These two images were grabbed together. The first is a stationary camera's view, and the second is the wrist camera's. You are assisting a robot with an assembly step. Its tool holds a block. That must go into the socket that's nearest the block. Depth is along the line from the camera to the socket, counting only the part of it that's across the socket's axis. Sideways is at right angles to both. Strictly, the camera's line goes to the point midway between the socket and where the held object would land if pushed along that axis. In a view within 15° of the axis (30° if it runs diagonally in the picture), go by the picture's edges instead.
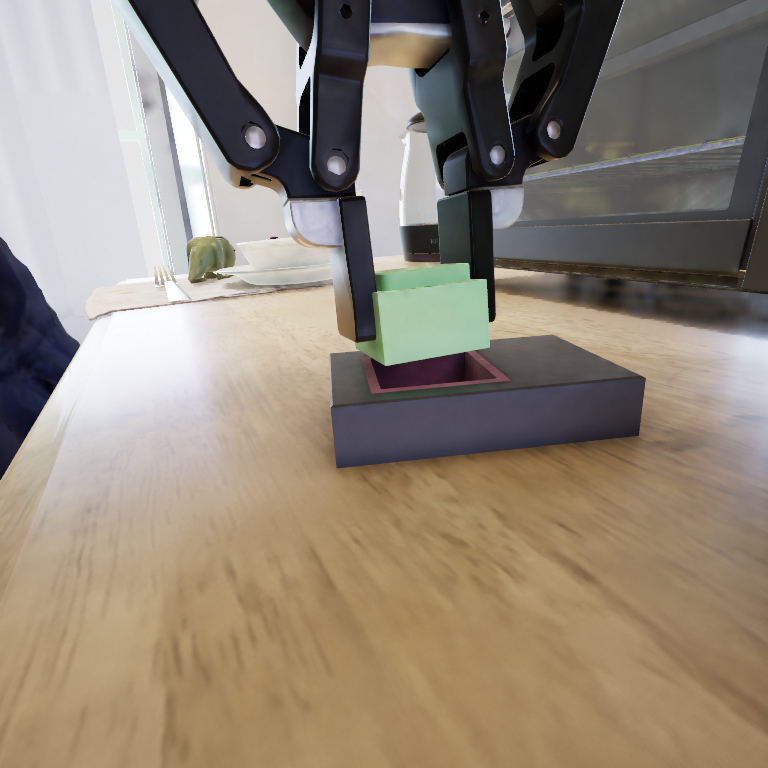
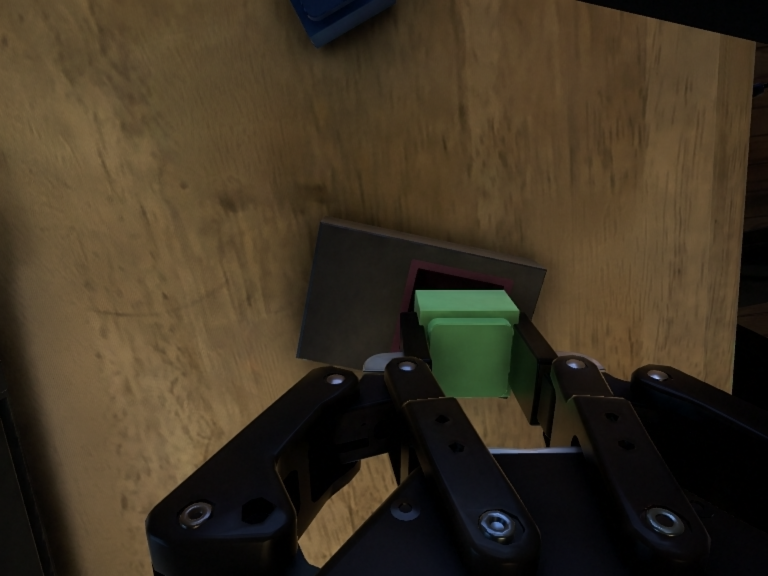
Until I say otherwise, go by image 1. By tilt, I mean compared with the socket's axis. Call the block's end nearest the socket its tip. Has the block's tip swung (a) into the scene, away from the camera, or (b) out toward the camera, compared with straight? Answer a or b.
b
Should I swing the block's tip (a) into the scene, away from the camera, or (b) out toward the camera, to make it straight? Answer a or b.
a
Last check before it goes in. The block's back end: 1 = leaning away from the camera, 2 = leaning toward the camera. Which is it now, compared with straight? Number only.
1
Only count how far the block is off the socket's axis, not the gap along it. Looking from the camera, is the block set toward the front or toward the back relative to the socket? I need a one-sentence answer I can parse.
It is set toward the back.
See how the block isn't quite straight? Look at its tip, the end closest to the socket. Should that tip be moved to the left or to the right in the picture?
Left
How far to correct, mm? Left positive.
-2.7 mm
